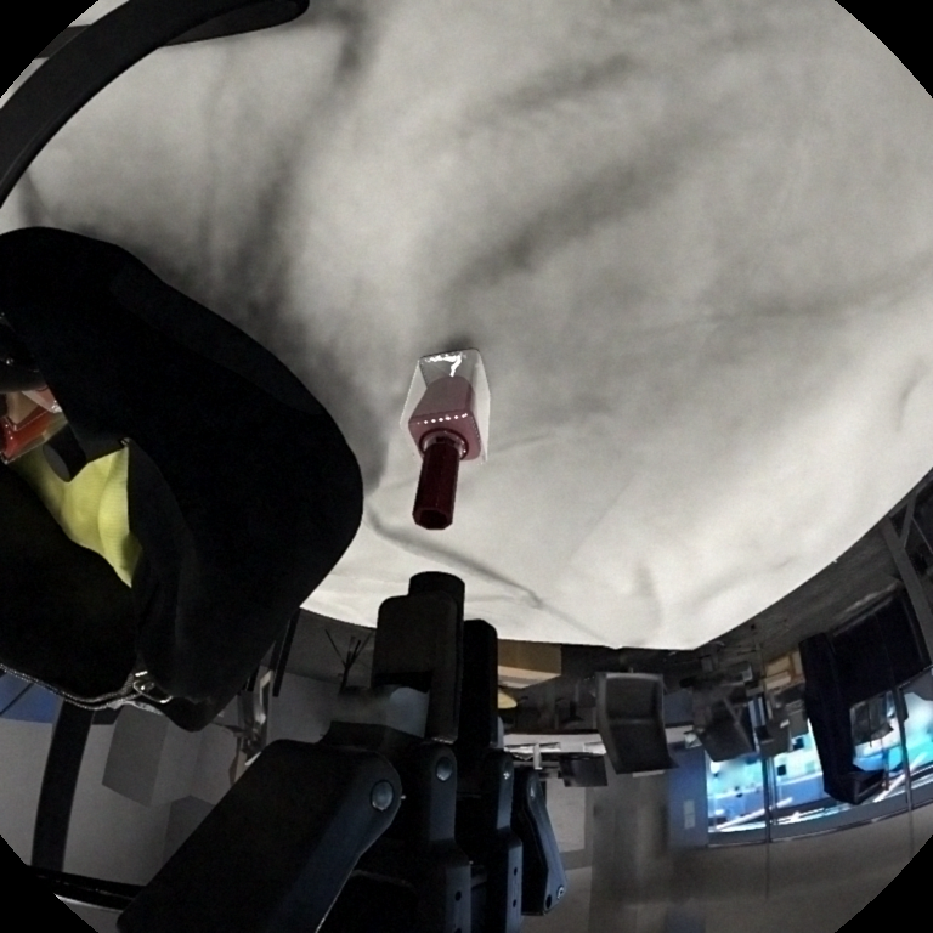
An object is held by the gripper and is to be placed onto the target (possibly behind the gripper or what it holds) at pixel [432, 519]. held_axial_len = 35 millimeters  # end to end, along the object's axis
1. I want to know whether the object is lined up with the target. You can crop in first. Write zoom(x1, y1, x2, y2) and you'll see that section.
zoom(360, 460, 520, 620)
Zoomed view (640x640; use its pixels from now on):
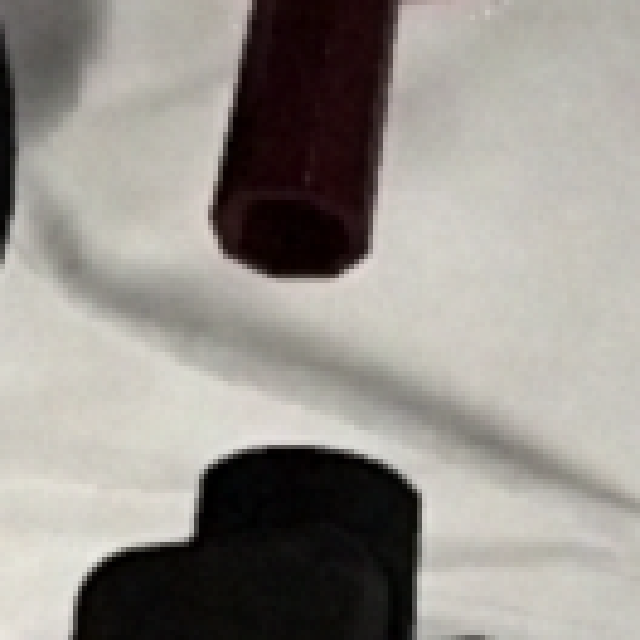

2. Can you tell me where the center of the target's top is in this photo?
(289, 236)

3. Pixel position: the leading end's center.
(310, 494)

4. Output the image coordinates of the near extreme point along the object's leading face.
(319, 443)

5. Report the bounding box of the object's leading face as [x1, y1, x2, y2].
[198, 442, 422, 541]

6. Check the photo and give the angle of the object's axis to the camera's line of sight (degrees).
64

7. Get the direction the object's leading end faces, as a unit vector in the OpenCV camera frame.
[0.04, -0.74, 0.67]

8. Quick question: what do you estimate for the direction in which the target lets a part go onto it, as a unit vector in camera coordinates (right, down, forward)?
[0.07, -0.73, 0.68]

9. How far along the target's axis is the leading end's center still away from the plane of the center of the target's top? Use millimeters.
17.6 mm

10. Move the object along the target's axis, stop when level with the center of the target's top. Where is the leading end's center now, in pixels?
(334, 299)

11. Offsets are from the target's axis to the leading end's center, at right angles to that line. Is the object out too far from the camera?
Yes

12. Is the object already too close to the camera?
No
